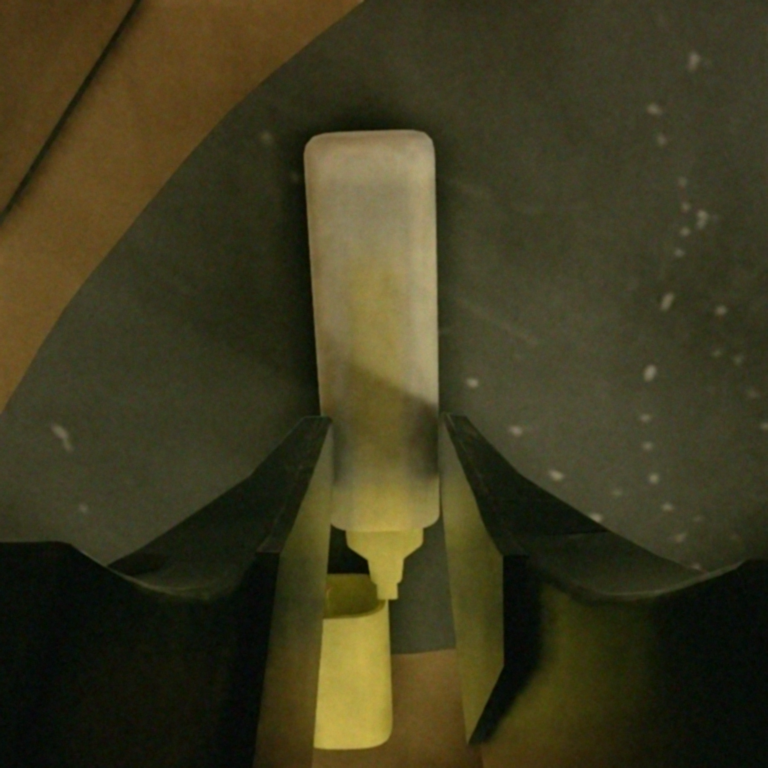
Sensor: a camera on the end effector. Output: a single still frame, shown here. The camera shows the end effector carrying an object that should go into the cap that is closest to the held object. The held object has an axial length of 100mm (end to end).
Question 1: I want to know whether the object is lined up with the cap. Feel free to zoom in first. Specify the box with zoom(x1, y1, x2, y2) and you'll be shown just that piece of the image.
zoom(210, 430, 520, 740)
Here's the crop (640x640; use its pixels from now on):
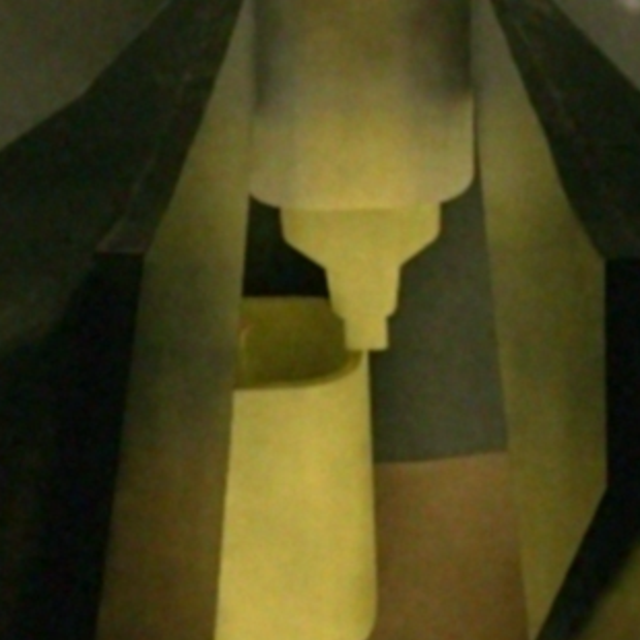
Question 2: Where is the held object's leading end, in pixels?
(366, 346)
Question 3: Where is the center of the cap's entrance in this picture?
(260, 341)
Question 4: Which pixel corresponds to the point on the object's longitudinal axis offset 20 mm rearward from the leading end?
(359, 191)
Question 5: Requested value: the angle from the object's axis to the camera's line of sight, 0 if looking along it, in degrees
51
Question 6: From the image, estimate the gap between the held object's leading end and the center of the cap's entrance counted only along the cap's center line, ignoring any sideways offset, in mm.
1.3
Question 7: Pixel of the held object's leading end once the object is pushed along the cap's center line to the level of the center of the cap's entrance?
(366, 355)
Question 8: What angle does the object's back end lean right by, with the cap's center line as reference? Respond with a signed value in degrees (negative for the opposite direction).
0
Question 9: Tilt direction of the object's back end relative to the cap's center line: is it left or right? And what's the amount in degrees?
0°
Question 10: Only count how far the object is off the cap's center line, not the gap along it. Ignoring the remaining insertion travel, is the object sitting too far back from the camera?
No.
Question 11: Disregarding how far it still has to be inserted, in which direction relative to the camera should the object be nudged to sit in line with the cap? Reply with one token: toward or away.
away
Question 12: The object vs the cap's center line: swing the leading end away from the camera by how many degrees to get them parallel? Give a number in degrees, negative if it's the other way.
1
